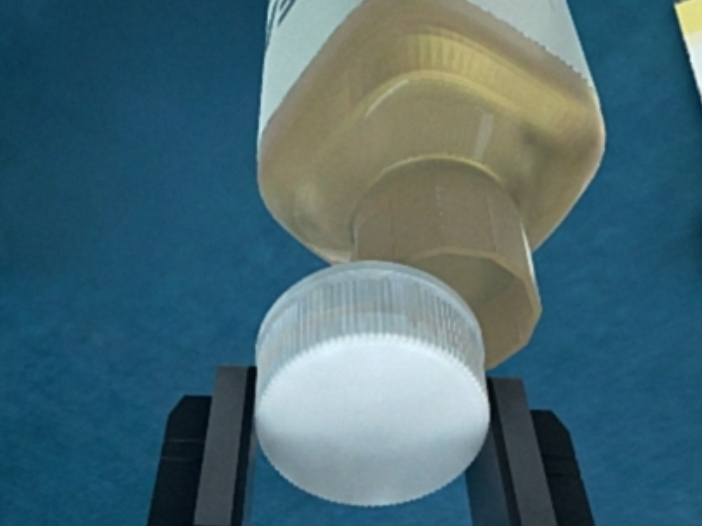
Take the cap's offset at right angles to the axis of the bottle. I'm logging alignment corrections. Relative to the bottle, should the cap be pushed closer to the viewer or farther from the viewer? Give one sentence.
It should be pushed closer to the viewer.

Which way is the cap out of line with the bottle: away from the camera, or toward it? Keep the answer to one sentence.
It is out of line away from the camera.

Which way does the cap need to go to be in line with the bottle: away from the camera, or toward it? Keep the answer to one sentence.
It needs to go toward the camera.

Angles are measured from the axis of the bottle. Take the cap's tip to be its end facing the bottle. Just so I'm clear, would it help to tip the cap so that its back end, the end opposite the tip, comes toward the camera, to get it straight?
No

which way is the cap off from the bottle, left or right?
left

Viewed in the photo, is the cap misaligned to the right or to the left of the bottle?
Left
